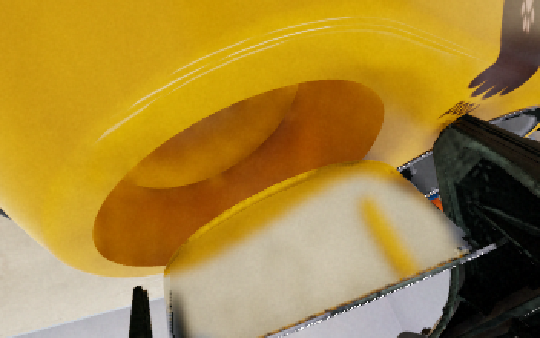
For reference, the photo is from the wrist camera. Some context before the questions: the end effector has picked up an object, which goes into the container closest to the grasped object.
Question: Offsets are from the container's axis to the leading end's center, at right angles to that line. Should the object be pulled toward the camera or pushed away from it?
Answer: pulled
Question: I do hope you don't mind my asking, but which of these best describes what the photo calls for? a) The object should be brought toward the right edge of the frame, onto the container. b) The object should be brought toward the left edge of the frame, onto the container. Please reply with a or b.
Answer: b
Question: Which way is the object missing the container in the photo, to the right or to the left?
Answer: It's missing it to the right.
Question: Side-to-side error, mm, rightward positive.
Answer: 8.2 mm
